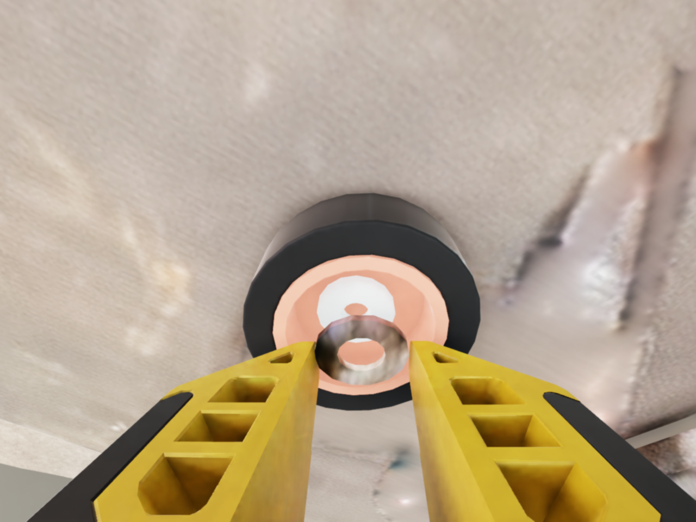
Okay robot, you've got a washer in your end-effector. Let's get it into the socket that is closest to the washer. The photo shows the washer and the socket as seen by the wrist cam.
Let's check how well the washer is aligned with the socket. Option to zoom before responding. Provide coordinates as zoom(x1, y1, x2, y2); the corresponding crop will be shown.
zoom(200, 140, 520, 460)
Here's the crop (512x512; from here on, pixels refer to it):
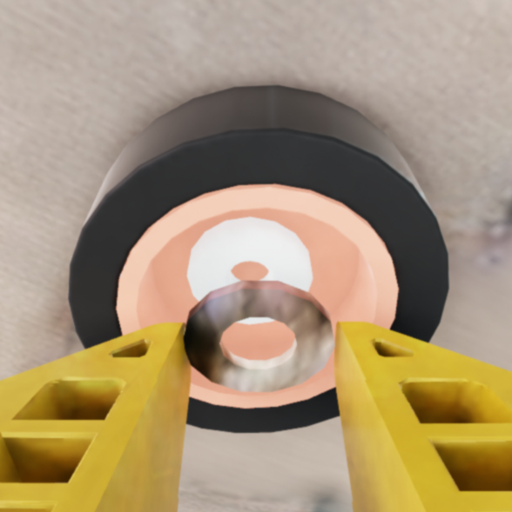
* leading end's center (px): (258, 335)
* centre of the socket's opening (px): (254, 313)
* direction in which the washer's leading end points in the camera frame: [0.03, -0.54, 0.84]
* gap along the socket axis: 3.6 mm
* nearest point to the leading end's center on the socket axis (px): (254, 327)
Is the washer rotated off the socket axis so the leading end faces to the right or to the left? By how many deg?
1° right
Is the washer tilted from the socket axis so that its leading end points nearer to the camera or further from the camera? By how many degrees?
1° nearer
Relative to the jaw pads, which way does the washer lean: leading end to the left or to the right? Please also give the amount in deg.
0°
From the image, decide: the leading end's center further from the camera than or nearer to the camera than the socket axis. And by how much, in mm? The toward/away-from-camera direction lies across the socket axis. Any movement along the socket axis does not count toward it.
1.8 mm further
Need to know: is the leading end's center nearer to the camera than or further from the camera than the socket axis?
further
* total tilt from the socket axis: 1°
